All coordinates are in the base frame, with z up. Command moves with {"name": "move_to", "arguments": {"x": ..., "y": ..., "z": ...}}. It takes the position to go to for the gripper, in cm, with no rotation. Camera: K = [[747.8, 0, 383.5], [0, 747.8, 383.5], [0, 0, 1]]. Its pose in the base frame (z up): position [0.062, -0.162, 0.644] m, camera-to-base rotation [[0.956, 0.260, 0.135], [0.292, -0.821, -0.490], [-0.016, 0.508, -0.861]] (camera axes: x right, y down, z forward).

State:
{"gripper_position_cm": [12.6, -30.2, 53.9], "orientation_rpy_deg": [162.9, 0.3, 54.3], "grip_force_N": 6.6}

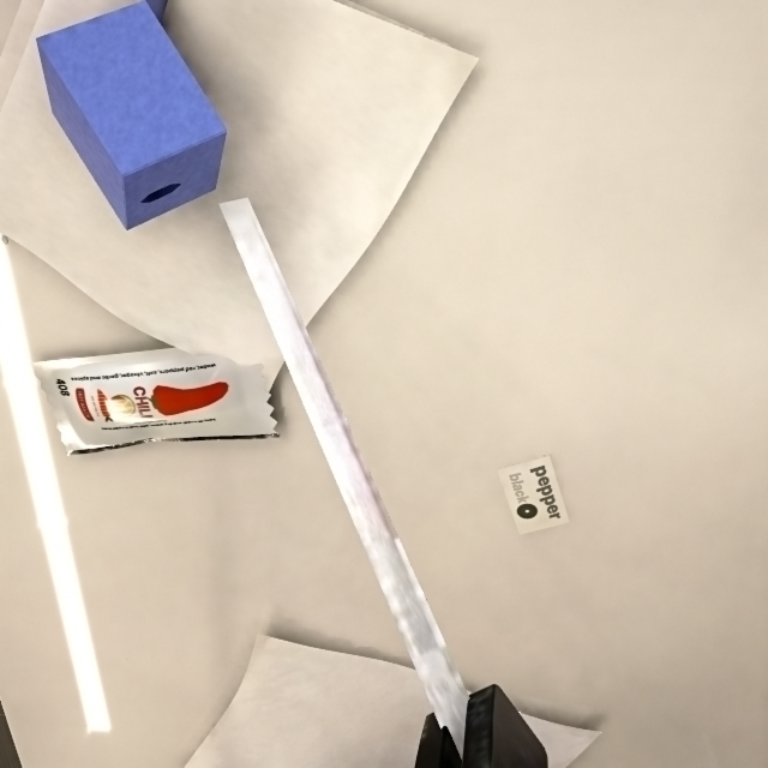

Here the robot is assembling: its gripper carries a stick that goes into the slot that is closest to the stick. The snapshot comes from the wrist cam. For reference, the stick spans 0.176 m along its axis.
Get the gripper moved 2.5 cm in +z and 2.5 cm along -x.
{"name": "move_to", "arguments": {"x": 10.1, "y": -30.2, "z": 56.4}}
